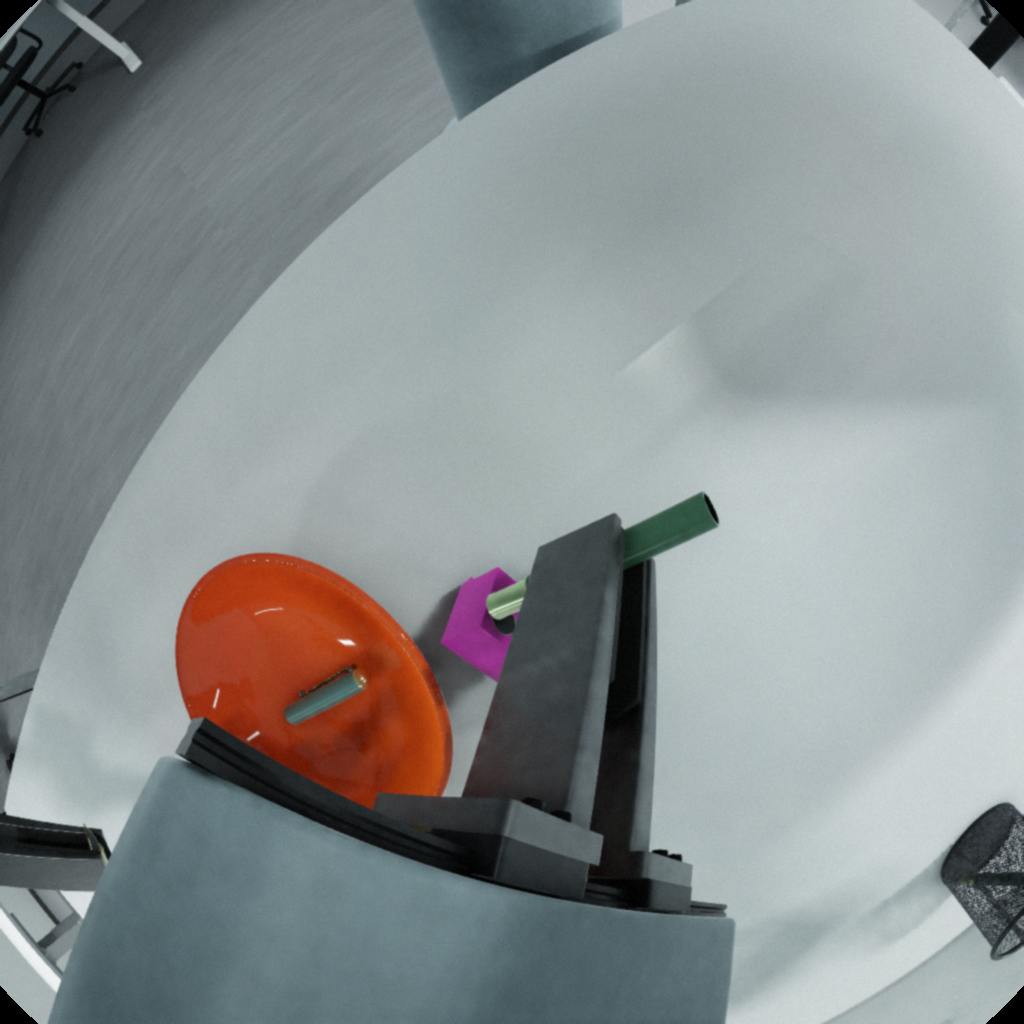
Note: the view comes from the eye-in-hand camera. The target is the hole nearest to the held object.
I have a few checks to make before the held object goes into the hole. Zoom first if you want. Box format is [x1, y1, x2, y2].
[420, 550, 550, 680]
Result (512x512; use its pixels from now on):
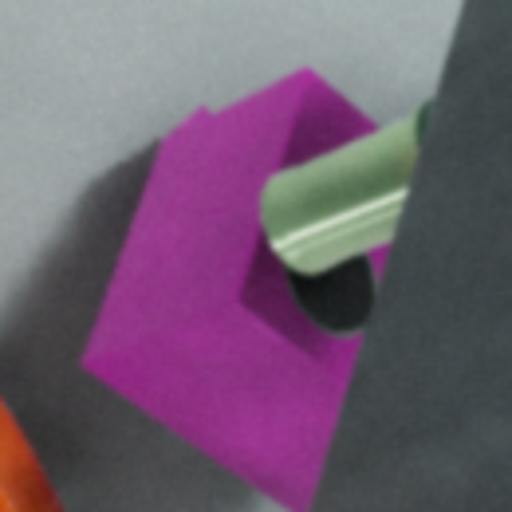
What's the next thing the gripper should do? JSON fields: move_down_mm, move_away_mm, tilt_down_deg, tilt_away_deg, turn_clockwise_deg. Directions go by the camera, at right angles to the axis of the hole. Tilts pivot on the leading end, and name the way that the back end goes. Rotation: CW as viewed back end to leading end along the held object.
{"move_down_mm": 5.7, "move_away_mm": 8.4, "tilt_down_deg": 0, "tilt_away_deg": -4, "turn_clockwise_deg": 0}
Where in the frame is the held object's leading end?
(293, 224)
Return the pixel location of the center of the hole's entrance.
(331, 274)
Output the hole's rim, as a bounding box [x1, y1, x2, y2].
[287, 217, 374, 332]
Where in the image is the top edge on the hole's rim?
(308, 219)
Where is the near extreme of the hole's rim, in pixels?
(294, 290)
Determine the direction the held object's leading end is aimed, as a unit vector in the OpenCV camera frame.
[-0.75, 0.42, 0.51]
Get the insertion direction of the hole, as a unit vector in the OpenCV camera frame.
[-0.71, 0.42, 0.57]
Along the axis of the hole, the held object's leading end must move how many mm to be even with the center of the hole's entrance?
5.4 mm
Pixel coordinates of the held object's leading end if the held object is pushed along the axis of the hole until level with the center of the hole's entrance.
(253, 242)
